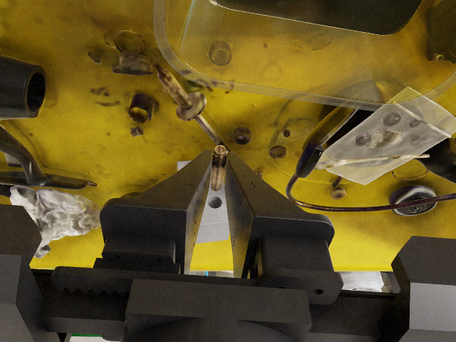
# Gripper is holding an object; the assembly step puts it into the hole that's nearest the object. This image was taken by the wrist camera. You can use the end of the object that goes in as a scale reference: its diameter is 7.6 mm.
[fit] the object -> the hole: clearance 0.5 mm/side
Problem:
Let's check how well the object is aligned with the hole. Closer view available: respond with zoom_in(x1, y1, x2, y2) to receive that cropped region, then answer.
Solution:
zoom_in(170, 130, 270, 230)
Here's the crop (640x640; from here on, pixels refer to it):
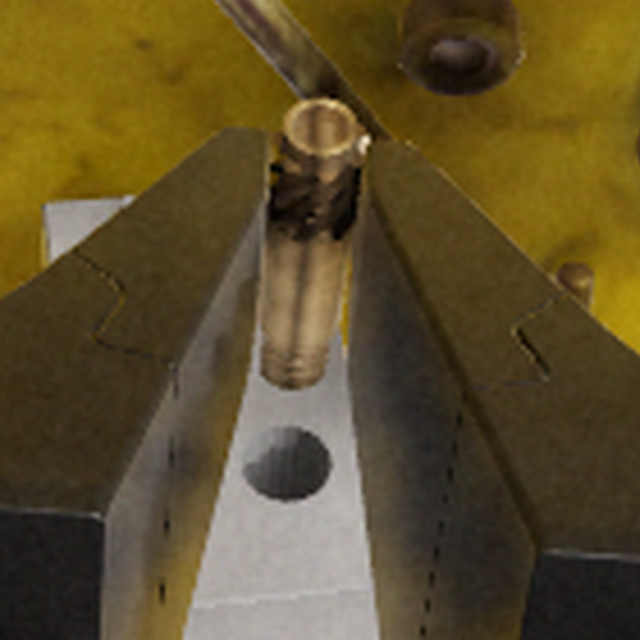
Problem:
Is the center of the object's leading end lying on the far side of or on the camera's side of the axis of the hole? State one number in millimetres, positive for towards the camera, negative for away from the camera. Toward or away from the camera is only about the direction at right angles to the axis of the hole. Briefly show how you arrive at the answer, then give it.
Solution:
Leading end at (292, 359), hole at (286, 463)
Gap along the axis ≈ 12.4 mm
Pushed straight in, it lands at (284, 434)
Its miss has a component of 28.8 px away from the camera
Scale that way ≈ 8.88 px/mm
Offset = 28.8 / 8.88 = 3.2 mm
=> -3.2
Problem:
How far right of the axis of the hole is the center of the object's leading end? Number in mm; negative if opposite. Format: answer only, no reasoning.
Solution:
-0.5
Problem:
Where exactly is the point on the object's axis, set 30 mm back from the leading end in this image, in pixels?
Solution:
(318, 150)
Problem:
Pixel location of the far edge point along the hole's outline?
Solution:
(290, 425)
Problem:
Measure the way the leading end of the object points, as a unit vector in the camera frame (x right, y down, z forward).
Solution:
[-0.10, 0.60, 0.80]
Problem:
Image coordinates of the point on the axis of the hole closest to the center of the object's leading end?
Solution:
(294, 389)
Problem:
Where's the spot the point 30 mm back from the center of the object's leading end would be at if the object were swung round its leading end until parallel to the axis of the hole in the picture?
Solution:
(315, 146)
